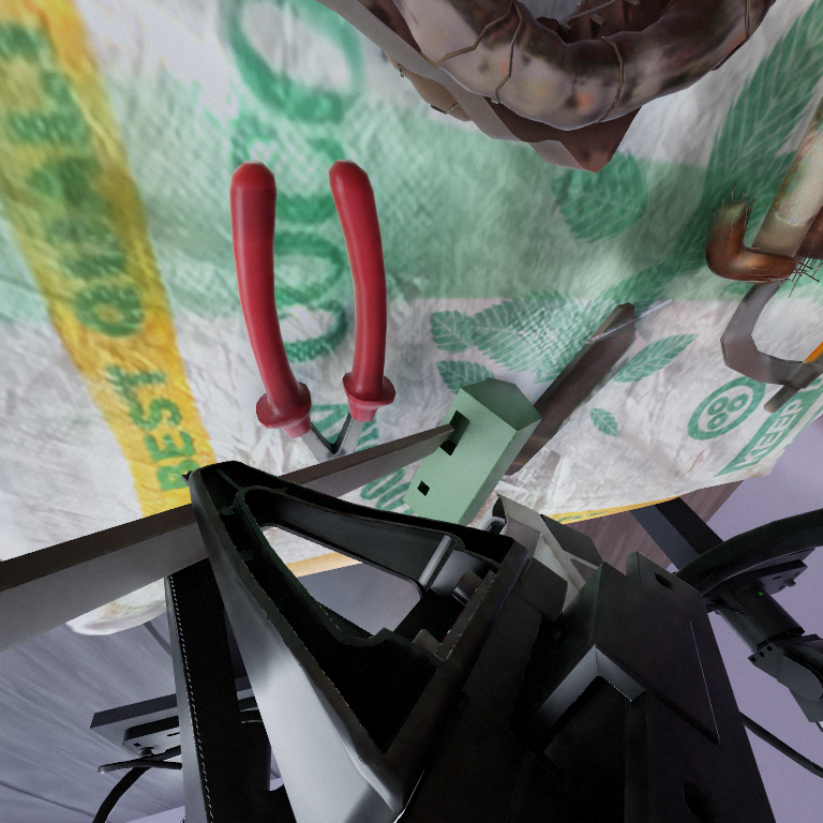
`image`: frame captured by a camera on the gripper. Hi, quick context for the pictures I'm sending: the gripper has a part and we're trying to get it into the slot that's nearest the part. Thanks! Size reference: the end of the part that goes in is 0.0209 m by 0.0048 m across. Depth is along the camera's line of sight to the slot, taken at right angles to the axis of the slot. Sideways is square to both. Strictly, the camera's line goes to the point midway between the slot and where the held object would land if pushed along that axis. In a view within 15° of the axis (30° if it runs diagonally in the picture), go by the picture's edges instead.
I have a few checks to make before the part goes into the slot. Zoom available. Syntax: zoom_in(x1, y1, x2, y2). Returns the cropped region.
zoom_in(300, 340, 510, 550)
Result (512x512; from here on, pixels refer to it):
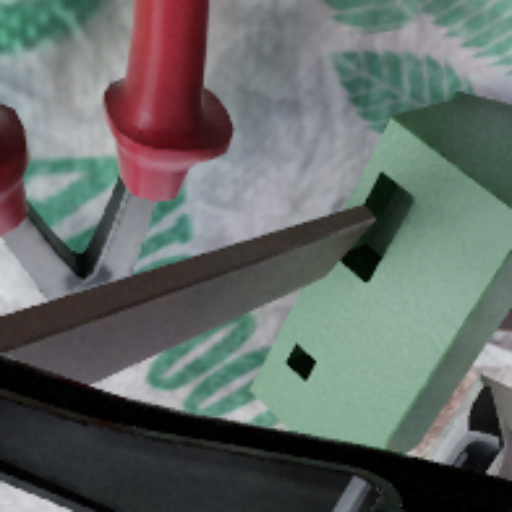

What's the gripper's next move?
Swing the part's back end 11 degrees further from the camera, pivoting on its leading end. Turn it 9 degrees anticlockwise, as seen from its back end. Shift the part 5.7 mm nearer to the camera. Then slide it straight in.
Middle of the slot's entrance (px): (374, 229)
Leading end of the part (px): (344, 241)
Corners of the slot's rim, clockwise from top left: (381, 170), (416, 198), (367, 285), (335, 257)
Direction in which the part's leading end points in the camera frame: [0.49, -0.10, 0.87]
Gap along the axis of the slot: 5.2 mm
